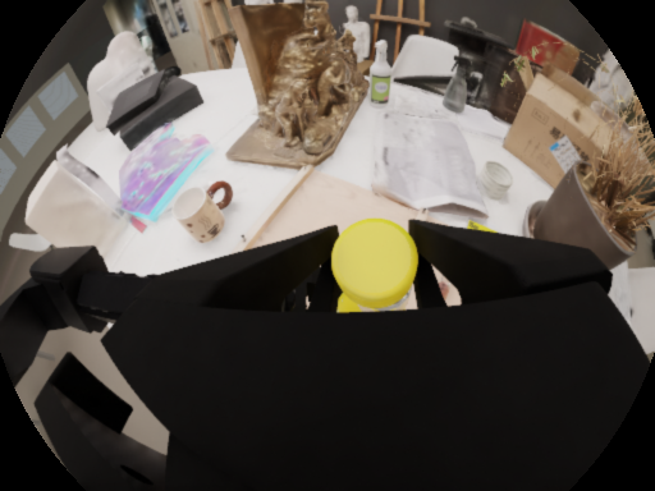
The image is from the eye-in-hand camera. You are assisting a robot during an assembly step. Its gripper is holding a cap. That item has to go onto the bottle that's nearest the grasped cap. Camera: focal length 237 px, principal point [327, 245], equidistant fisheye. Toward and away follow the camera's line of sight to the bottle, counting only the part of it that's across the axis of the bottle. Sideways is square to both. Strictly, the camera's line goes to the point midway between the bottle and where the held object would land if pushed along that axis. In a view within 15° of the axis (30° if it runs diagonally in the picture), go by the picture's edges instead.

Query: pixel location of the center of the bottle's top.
[387, 281]

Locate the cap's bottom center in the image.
[375, 269]

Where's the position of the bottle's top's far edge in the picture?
[395, 260]

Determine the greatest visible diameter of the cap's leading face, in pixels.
77

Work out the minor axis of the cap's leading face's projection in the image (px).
74

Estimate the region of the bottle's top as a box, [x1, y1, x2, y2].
[363, 259, 411, 305]

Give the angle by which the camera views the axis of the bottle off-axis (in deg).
21.5

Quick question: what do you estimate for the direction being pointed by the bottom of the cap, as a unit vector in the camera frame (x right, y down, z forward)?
[0.23, 0.35, 0.91]

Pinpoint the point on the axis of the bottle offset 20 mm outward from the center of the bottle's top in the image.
[394, 266]

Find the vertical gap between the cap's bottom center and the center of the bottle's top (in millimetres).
27.3

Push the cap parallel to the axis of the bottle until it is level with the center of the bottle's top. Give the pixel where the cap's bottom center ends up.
[369, 290]

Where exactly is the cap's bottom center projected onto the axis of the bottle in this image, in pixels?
[397, 259]

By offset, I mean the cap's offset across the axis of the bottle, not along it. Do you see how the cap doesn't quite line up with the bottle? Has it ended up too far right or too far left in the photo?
It's ended up too far left.

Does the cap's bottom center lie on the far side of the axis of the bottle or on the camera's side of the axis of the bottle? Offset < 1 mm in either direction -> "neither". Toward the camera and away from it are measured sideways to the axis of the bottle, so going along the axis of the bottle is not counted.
camera's side

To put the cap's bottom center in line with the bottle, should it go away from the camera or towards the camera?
away

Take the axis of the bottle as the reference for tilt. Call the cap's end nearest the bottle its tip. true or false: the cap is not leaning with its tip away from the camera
false

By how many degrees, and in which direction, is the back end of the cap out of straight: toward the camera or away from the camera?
9.9°, toward the camera

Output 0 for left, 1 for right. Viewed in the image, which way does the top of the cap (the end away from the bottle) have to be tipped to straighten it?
1

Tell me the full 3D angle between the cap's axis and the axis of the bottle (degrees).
11.1
